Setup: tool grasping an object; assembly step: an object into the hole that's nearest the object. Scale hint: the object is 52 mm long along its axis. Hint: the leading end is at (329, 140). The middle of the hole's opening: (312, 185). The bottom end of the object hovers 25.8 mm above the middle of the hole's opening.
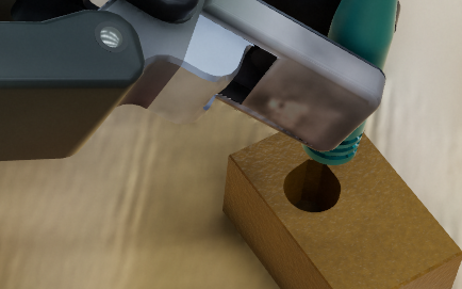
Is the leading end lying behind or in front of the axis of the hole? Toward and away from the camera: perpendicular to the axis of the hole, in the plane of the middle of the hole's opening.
In front
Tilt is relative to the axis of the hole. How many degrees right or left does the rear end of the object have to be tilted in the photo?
3° left.
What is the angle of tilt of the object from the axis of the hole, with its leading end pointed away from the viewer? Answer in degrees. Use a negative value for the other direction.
0
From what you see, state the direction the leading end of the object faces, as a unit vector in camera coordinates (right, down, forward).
[-0.18, 0.59, 0.79]
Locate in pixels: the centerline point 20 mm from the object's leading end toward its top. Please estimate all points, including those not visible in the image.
(348, 77)
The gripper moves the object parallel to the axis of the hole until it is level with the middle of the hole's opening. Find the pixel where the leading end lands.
(315, 213)
